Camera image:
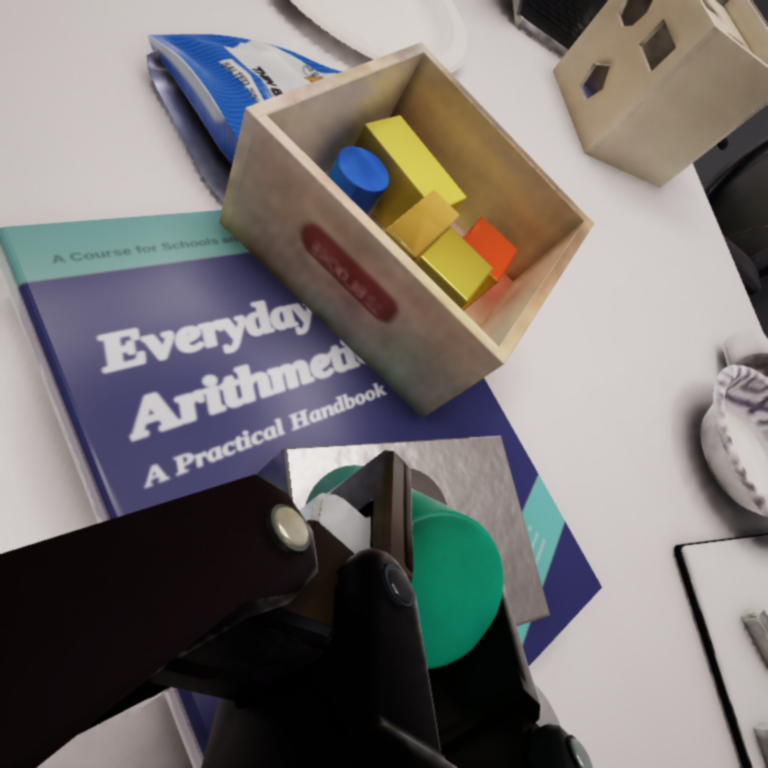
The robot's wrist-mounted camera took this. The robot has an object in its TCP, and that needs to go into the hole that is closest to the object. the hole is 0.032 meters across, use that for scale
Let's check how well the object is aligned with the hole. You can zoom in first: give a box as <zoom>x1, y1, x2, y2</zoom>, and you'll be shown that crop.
<zoom>90, 270, 550, 730</zoom>
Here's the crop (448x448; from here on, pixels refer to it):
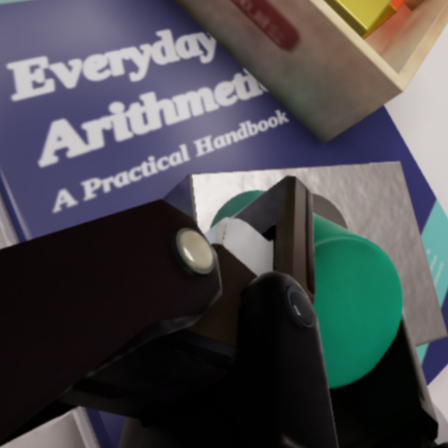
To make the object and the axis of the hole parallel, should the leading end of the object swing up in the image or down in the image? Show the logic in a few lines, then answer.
Leading end at [254, 236]
50 mm back along its center line: [317, 293]
If it were straight, that would be at [342, 201]
The difference has a component of 77.9 px down in the image
At about 4.71 px/mm, that's 77.9 / 4.71 = 16.5 mm
Its tail end leans asin(16.5 / 50) = 19° that way, so its leading end points up in the image
Answer: Down
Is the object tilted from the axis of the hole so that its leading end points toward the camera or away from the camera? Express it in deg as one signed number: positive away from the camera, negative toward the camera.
+14
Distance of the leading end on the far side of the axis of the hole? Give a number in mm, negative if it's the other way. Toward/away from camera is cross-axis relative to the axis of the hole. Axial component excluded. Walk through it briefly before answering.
Leading end at [254, 236], hole at [312, 237]
Gap along the axis ≈ 7.0 mm
Pushed straight in, it lands at [245, 240]
Its miss has a component of 64.4 px toward the camera
Scale that way ≈ 2.58 px/mm
Offset = 64.4 / 2.58 = 25.0 mm
Answer: -25.0
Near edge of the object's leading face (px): [207, 248]
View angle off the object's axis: 21 deg
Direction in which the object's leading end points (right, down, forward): [-0.34, 0.01, 0.94]
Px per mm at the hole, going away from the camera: 2.4
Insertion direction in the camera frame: [-0.46, 0.38, 0.80]
